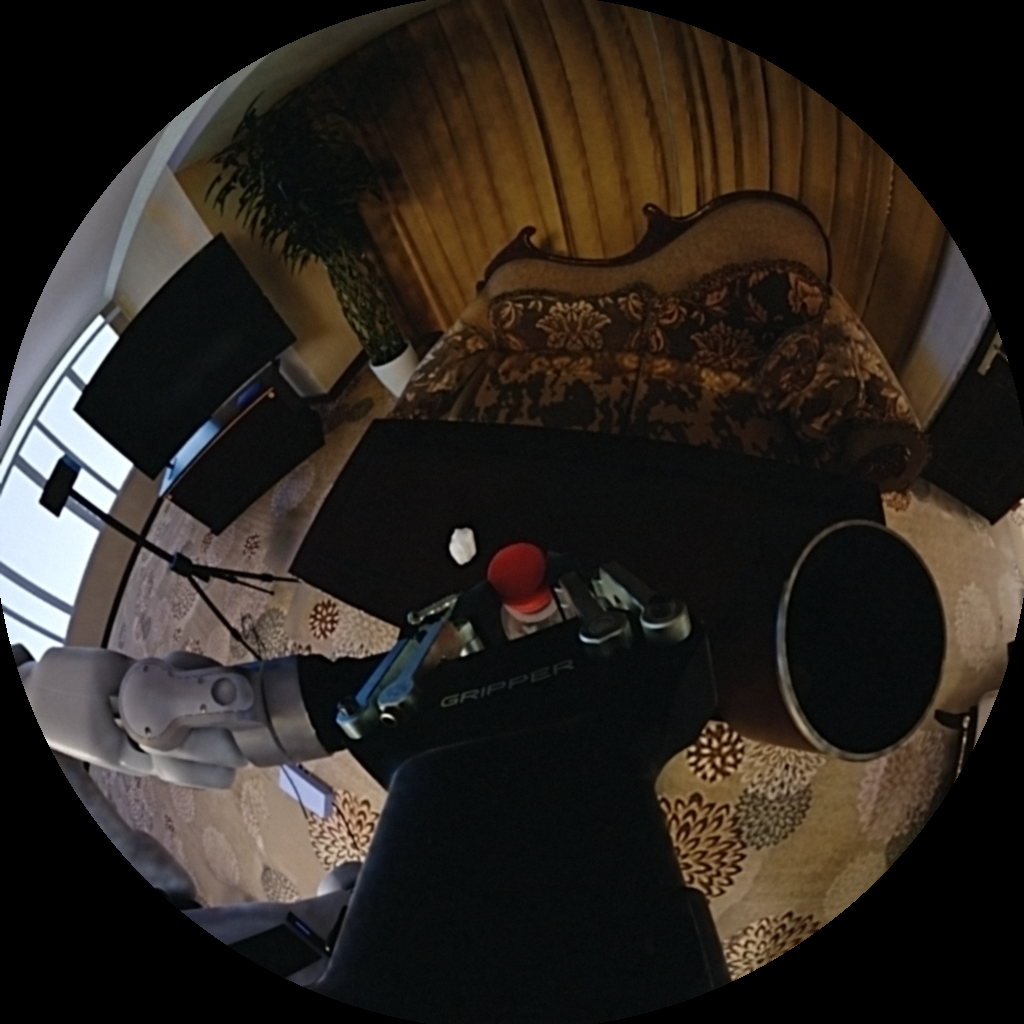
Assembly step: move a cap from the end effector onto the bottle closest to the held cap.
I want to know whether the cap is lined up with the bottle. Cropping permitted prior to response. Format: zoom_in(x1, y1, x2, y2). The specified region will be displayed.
zoom_in(480, 520, 590, 630)
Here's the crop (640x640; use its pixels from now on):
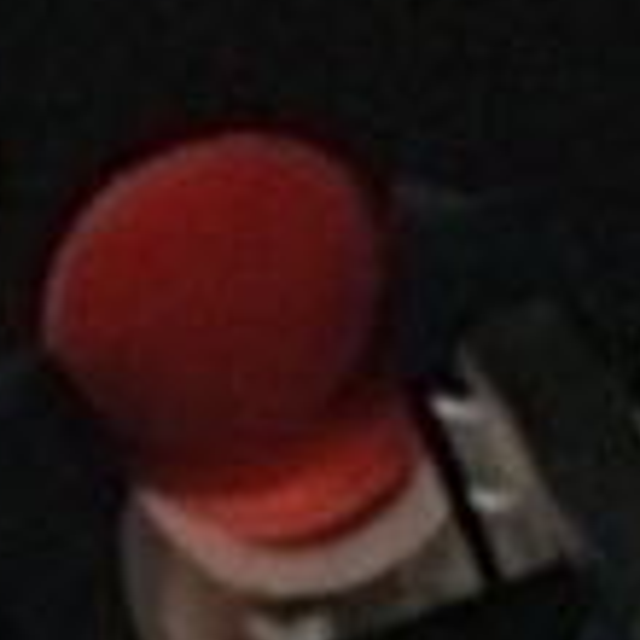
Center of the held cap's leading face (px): (270, 370)
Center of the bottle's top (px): (299, 419)
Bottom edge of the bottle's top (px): (302, 589)
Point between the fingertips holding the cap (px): (247, 280)
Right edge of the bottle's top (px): (472, 403)
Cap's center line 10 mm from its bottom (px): (240, 326)
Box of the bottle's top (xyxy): [131, 258, 471, 587]
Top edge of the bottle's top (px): (295, 258)
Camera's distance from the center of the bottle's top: 19.5 cm
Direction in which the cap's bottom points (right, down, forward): [0.29, 0.53, 0.80]
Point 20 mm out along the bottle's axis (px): (249, 350)
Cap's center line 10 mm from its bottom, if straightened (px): (243, 332)
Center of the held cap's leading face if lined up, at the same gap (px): (266, 375)
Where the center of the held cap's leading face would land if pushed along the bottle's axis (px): (302, 414)

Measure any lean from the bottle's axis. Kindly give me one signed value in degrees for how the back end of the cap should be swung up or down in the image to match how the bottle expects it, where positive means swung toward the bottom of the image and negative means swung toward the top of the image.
+3°

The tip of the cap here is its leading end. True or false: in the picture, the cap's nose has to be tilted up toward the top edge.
True
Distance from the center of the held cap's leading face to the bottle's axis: 0.6 mm
